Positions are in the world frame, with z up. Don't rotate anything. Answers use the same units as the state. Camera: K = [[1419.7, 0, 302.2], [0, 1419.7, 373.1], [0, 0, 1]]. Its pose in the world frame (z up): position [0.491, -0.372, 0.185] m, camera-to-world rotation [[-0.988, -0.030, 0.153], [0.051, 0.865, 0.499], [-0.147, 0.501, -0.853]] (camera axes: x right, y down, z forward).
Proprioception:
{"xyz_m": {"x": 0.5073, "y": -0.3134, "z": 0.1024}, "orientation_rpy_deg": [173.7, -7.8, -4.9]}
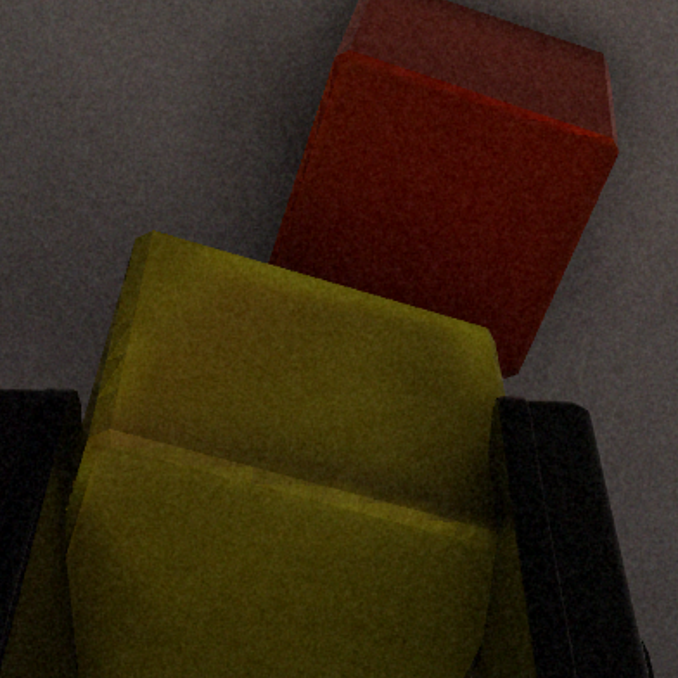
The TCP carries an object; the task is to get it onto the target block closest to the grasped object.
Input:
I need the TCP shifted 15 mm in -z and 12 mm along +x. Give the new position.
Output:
{"x": 0.5193, "y": -0.3134, "z": 0.0874}
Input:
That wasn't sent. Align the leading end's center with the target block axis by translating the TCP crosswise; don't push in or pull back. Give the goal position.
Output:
{"x": 0.4957, "y": -0.3172, "z": 0.1024}
